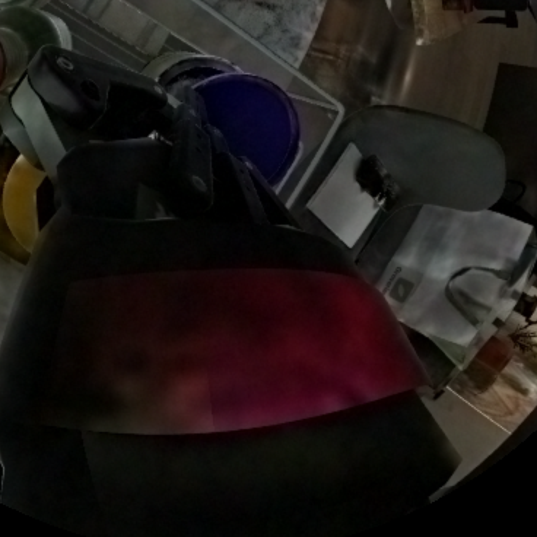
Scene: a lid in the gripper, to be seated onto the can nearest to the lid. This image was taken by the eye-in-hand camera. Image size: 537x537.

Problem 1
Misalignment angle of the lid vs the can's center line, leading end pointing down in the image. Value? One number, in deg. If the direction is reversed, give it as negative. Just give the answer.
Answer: -5.7
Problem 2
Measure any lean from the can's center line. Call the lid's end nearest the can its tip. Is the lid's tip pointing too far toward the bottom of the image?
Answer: No
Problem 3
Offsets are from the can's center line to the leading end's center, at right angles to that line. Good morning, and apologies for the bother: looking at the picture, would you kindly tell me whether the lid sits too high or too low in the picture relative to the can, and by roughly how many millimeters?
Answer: Too low, by 6.0 mm
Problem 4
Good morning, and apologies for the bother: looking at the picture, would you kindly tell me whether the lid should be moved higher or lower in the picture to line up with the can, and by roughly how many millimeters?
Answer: Higher, by 6.0 mm
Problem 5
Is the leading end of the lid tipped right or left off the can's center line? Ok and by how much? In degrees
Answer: right, 7.3°
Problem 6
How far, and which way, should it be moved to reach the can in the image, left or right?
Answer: 3.6 mm left
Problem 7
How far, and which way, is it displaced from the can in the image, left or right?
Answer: 3.6 mm right
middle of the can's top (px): (203, 117)
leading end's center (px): (229, 141)
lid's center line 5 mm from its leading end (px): (232, 144)
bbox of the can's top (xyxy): [142, 55, 258, 173]
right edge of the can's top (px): (258, 111)
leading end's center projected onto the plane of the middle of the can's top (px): (208, 124)
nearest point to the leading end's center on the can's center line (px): (224, 132)
